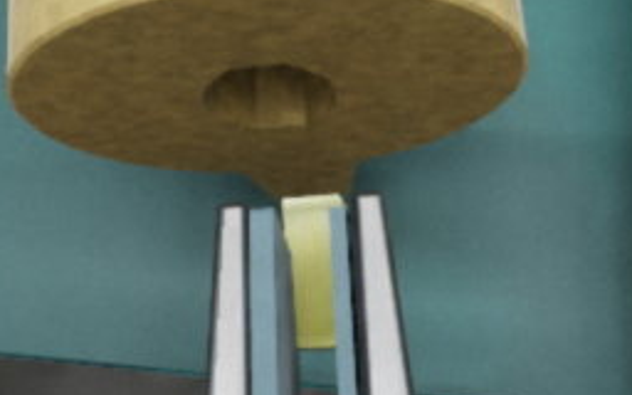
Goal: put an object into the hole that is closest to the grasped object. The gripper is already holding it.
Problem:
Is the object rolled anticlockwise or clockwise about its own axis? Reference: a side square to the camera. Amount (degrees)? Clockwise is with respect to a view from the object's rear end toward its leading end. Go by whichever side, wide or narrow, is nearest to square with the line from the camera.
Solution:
Anticlockwise, 5 degrees
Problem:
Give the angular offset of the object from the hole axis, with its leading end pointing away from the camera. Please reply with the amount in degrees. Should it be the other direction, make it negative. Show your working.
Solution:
If it were straight, the object would be seen about 75° from end-on
It's seen about 82° from end-on
Its rear end leans 82 - 75 = 7° further from the camera, so its leading end points nearer to the camera
Answer: -7
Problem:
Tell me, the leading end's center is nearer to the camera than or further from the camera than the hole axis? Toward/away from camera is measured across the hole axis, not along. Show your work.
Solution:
Leading end at (319, 208), hole at (270, 99)
Gap along the axis ≈ 16.8 mm
Pushed straight in, it lands at (311, 102)
Its miss has a component of 5.7 px further from the camera
Scale that way ≈ 2.33 px/mm
Offset = 5.7 / 2.33 = 2.4 mm
Answer: Further
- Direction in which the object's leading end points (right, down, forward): [-0.07, -0.98, 0.21]
